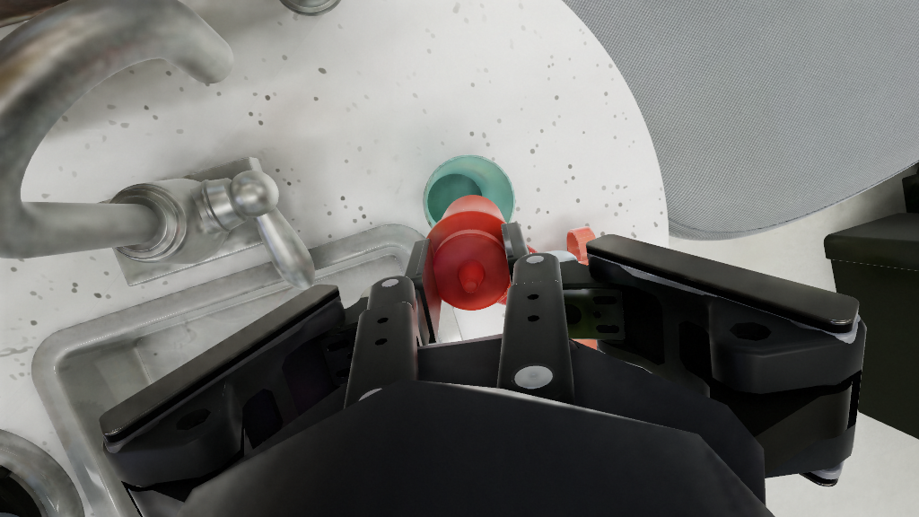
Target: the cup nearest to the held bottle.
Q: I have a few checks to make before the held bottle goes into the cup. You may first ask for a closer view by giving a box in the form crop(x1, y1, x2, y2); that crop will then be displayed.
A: crop(340, 110, 570, 340)
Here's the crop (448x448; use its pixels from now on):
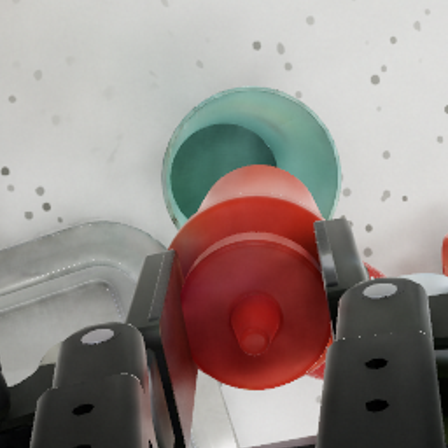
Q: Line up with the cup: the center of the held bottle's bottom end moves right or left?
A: left
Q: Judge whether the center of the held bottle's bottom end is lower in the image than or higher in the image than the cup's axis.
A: lower
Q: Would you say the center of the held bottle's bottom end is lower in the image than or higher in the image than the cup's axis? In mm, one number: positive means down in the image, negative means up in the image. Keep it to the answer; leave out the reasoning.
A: 11.7
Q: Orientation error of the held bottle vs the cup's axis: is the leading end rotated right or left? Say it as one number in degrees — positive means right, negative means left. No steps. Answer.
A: 9
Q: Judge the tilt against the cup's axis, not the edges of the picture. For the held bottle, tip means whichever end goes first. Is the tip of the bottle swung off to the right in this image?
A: Yes.
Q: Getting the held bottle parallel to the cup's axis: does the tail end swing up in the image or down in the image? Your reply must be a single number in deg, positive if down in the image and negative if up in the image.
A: -8
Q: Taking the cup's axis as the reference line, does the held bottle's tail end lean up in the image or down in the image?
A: down
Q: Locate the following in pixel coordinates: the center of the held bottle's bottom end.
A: (258, 223)
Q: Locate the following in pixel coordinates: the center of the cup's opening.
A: (252, 178)
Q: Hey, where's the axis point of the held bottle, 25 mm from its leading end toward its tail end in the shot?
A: (258, 242)
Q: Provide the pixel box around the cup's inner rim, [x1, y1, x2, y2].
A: [166, 90, 337, 265]
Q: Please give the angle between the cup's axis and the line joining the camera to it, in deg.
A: 8 deg
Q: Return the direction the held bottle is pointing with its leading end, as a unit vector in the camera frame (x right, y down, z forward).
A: [0.03, -0.25, 0.97]
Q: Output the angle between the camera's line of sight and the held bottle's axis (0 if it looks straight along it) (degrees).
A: 10 deg
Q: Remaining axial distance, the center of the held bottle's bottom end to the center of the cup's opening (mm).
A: Unclear when looking along the axis: roughly 0 to 22 mm. A look from the side would help.
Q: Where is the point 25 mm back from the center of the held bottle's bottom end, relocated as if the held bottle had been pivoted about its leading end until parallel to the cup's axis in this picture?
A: (274, 228)
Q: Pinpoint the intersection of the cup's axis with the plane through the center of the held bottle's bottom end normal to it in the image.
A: (254, 178)
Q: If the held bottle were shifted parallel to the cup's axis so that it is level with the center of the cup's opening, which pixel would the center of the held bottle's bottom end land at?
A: (256, 222)
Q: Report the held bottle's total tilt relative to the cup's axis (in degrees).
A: 12 deg
